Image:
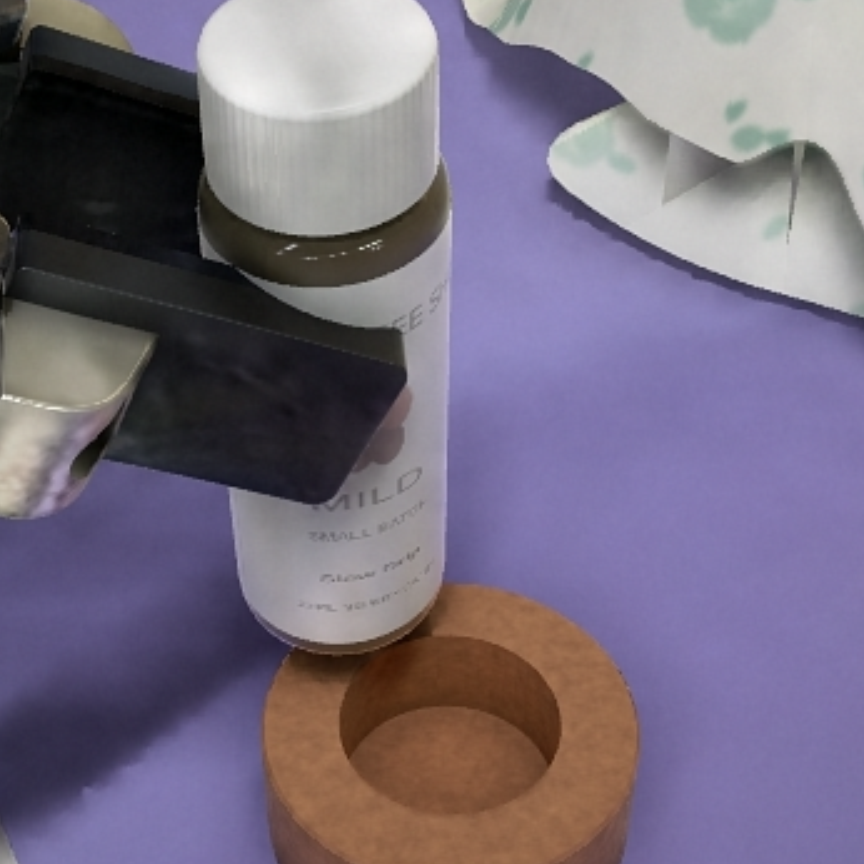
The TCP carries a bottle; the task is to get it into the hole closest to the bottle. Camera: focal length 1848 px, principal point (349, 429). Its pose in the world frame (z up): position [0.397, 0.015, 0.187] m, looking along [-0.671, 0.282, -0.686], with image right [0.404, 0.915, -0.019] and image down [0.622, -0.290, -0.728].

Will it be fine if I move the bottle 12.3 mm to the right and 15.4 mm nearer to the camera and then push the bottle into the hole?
Not yet. Swing the bottle's rear end 4° further from the camera, pivoting on its lower end. Then make that move, and guide it straight in.
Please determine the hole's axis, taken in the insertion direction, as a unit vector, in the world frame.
[0.00, 0.00, -1.00]
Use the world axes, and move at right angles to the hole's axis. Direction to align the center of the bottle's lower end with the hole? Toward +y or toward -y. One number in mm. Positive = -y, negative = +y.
-4.8
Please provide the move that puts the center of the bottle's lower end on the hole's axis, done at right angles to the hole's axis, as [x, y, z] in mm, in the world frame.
[19.1, 4.8, 0.0]
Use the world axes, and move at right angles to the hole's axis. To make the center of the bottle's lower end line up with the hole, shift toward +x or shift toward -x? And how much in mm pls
19.1 mm +x
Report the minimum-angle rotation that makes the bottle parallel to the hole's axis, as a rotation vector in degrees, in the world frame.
[-2, -4, 0]
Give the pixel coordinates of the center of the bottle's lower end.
(342, 578)
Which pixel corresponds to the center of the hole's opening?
(449, 721)
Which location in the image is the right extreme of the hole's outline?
(562, 721)
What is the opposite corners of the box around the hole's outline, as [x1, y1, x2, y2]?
[338, 635, 561, 815]
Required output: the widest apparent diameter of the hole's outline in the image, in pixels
223
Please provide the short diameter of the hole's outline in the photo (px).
179
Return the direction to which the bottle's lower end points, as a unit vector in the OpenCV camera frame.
[0.03, 0.67, 0.74]
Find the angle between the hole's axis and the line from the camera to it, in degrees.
38
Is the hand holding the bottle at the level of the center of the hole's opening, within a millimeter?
No
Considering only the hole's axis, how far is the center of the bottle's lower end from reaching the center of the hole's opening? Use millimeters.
7.1 mm
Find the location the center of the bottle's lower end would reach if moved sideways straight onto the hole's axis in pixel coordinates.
(450, 681)
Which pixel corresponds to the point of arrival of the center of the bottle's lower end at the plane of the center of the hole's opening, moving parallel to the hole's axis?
(343, 618)
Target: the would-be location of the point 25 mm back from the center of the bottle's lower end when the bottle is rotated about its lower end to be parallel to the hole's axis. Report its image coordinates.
(336, 422)
